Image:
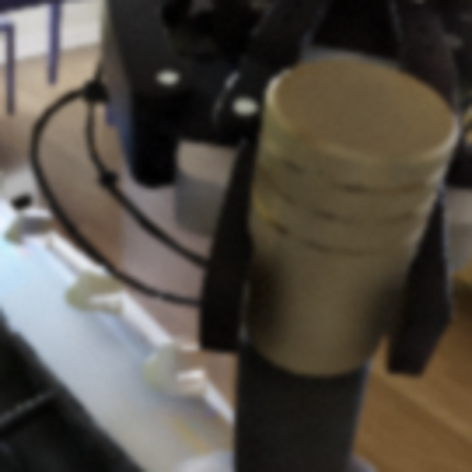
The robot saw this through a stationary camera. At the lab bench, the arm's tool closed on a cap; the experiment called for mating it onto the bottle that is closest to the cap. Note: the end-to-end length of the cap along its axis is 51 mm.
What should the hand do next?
Tilt the cap's top 2.4 degrees left and 10.5 degrees away from the camera, pivoting on its bottom. Shift the cap 0.8 mm left and 0.6 mm towards the camera. Then push it straight on.
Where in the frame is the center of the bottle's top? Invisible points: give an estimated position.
(306, 337)
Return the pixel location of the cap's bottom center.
(313, 318)
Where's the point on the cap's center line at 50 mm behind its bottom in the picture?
(364, 108)
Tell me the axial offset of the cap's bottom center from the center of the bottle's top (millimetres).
4.7 mm
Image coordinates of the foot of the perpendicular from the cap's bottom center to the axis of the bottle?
(309, 319)
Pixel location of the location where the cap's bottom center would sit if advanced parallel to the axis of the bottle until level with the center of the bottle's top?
(311, 336)
